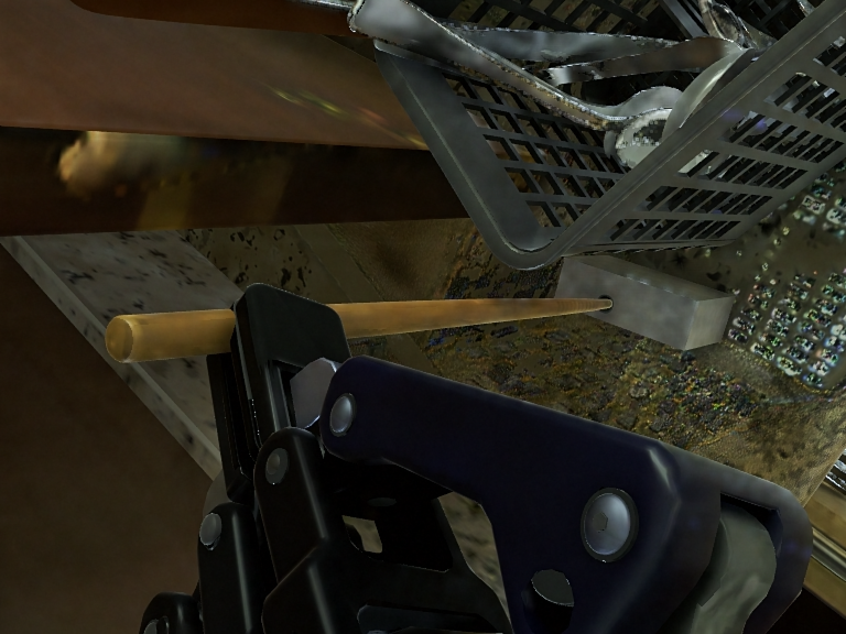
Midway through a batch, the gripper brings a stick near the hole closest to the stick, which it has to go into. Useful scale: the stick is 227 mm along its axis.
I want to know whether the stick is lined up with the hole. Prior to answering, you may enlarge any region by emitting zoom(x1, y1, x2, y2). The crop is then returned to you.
zoom(540, 230, 660, 350)
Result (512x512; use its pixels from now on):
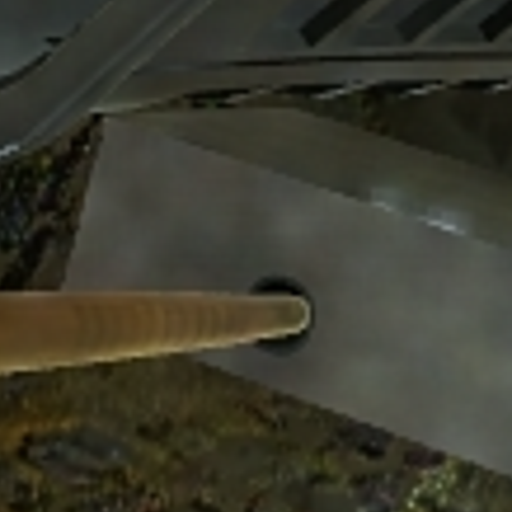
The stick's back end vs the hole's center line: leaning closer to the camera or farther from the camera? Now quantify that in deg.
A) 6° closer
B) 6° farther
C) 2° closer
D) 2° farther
A
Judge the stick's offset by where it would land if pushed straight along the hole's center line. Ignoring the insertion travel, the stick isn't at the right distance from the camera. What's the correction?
Move it farther from the camera.
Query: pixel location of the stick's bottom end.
(293, 313)
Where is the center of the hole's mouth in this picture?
(278, 315)
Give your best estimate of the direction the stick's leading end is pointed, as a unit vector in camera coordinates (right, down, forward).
[0.53, -0.04, 0.84]
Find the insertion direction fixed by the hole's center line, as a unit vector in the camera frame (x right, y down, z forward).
[0.62, -0.07, 0.78]
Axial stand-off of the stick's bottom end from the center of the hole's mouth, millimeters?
1.2 mm
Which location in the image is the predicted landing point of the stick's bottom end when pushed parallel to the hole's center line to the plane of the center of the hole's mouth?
(299, 312)
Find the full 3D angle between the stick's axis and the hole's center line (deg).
6°
